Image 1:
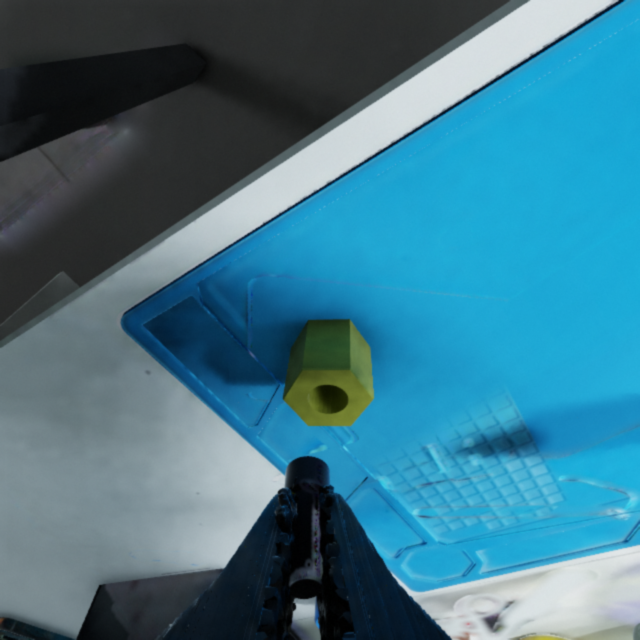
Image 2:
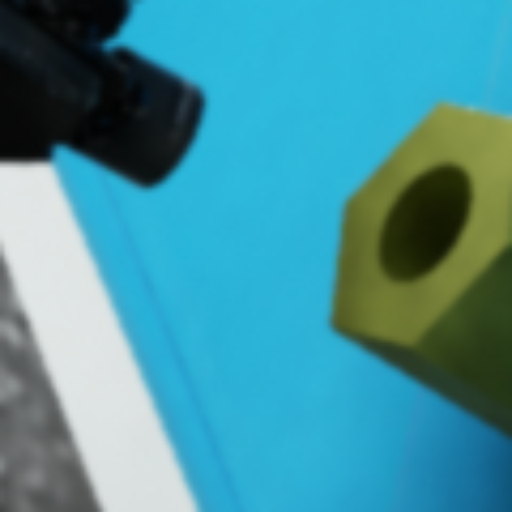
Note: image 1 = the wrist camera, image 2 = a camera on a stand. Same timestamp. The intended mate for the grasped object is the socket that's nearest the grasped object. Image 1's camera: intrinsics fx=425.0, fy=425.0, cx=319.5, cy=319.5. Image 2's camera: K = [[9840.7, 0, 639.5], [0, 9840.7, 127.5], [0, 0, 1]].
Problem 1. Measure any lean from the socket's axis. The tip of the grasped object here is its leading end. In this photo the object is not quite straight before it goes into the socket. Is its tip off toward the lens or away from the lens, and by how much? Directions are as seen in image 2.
Toward the lens, 10.1°

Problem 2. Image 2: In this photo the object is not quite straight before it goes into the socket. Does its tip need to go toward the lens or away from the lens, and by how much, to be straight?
Away from the lens, 10.1°

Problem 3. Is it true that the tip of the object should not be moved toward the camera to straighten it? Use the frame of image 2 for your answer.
Yes

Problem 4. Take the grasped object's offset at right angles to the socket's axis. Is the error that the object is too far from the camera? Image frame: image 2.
Yes

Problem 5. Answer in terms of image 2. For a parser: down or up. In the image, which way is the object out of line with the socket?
down

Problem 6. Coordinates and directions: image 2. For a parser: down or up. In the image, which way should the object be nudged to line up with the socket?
up

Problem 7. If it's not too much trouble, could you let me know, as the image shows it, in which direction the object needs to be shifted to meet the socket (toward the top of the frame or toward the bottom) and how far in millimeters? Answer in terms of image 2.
Toward the top of the frame, 5 mm
